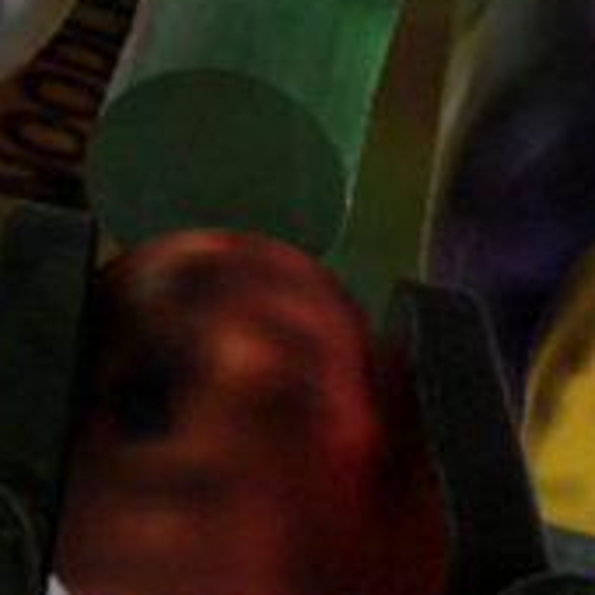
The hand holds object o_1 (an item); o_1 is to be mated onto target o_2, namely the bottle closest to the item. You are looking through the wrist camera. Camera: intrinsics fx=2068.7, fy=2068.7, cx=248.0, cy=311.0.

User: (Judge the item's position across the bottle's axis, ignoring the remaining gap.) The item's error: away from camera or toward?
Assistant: Away from the camera.

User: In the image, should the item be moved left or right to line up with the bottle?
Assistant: Left

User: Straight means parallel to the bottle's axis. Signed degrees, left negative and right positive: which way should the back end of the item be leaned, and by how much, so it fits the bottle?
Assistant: -7°

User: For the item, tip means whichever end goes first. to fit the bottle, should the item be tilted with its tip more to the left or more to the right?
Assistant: right

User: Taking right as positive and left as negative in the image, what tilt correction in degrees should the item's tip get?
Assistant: 7°

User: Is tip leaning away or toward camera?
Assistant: away
